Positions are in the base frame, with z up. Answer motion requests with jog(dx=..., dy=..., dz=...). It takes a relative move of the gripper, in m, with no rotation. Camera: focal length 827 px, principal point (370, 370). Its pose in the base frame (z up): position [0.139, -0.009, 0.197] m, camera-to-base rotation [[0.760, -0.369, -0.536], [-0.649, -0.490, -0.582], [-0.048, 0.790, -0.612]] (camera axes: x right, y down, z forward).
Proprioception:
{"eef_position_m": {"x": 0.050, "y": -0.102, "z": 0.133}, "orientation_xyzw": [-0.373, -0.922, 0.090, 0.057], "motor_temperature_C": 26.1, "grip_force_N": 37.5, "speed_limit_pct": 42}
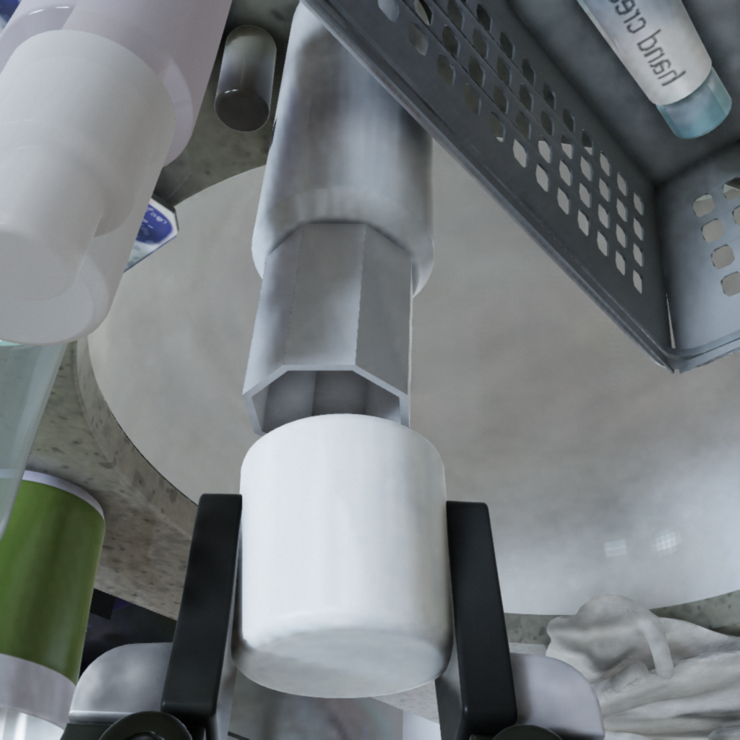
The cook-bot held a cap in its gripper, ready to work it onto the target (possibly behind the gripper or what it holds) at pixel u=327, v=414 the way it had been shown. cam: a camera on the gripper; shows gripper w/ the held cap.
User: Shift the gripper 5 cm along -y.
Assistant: jog(dx=0.000, dy=-0.050, dz=0.000)
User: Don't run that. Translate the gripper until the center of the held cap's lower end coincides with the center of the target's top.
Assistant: jog(dx=0.004, dy=0.008, dz=-0.004)
